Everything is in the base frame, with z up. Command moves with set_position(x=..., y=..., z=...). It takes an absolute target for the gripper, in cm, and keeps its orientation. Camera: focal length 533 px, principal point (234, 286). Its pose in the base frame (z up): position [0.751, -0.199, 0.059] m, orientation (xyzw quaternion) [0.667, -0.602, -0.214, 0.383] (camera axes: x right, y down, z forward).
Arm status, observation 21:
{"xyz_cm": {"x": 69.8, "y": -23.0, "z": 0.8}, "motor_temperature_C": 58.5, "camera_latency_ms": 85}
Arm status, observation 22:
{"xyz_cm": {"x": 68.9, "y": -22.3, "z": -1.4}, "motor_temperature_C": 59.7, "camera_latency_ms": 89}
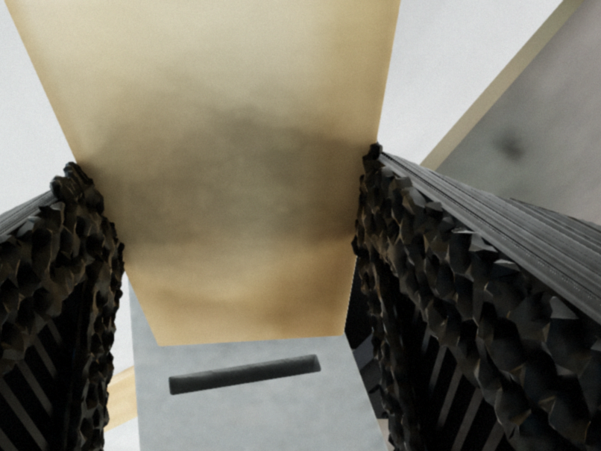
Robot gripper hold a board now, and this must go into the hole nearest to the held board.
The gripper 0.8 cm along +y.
set_position(x=68.9, y=-21.5, z=-1.4)
